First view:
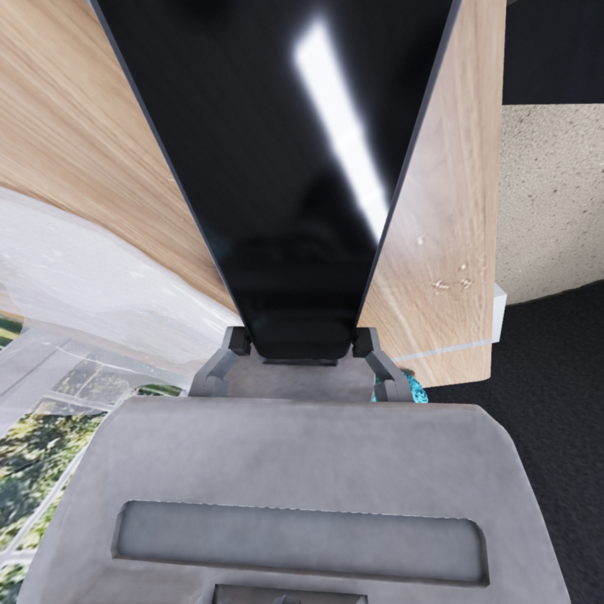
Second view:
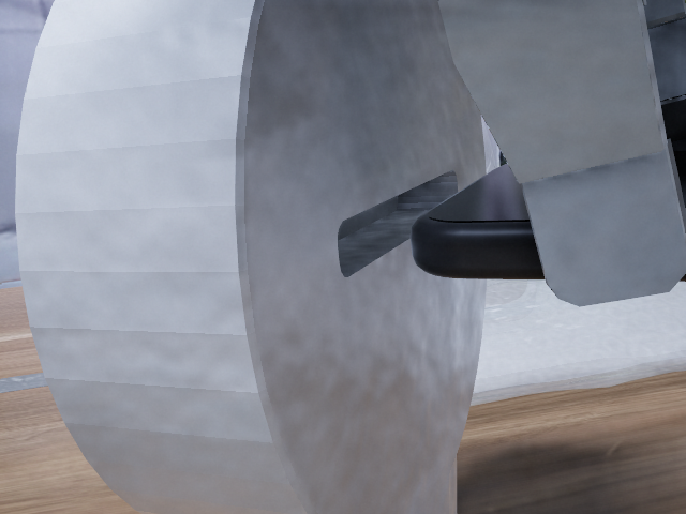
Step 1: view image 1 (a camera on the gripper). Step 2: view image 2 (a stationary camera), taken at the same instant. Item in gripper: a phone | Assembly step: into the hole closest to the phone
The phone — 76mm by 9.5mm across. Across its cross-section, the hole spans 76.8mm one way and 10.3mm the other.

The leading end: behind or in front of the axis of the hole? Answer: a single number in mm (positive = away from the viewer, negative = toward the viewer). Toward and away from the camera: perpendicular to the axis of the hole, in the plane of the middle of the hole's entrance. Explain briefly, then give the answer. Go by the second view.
The second view: leading end at (457, 209), hole at (409, 214)
The first view: leading end at (302, 355), hole at (297, 359)
Let g be the gap along the axis, d the offset away from the second view's camera, and s the offset downward in the second view
s ≈ -0.7 mm
In the second view it looks 9.8 mm out along the axis: 0.94 g + 0.33 d = 9.8
In the first view it looks 5.2 mm across the axis (right is positive): -0.92 d + 0.4 s = 5.2
Solving: g = 12.5 mm, d = -6.0 mm
Answer: -6.0
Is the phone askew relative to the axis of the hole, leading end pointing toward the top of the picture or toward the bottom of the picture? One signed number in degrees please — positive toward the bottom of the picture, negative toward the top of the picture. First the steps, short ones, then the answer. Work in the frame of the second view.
Leading end at (457, 209)
10 mm back along its center line: (506, 208)
If it were straight, that would be at (506, 207)
The difference has a component of 0.2 px toward the bottom of the picture
At about 5.04 px/mm, that's 0.2 / 5.04 = 0.0 mm
Its rear end leans asin(0.0 / 10) = 0° that way
Answer: 0
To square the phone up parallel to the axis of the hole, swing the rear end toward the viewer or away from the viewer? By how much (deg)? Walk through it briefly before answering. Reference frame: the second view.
If it were straight, the phone would be seen about 74° from end-on
It's seen about 73° from end-on
Its rear end leans 74 - 73 = 1° toward the viewer, so its leading end points away from the viewer
Answer: 1° away
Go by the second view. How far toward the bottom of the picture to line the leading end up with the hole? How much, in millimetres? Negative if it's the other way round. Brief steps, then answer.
Leading end at (457, 209), hole at (409, 214)
Gap along the axis ≈ 12.4 mm
Pushed straight in, it lands at (400, 211)
Its miss has a component of 3.4 px toward the top of the picture
Scale that way ≈ 4.7 px/mm
Offset = 3.4 / 4.7 = 0.7 mm
Answer: +0.7
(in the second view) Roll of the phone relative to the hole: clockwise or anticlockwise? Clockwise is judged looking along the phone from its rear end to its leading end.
anticlockwise
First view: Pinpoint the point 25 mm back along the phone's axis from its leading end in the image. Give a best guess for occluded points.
(301, 341)
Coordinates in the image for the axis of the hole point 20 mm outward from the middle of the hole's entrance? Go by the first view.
(295, 349)
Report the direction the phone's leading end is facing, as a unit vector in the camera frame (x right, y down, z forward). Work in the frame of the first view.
[0.04, 0.68, 0.74]
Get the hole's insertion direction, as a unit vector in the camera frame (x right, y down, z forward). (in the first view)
[0.06, 0.68, 0.73]
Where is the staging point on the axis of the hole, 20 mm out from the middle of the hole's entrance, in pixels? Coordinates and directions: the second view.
(501, 211)
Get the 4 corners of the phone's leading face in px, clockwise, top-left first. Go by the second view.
(402, 221), (494, 165), (496, 200), (406, 269)
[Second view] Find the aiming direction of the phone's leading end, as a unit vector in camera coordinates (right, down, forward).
[-0.91, 0.00, 0.43]
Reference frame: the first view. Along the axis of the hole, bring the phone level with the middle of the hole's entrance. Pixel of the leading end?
(303, 361)
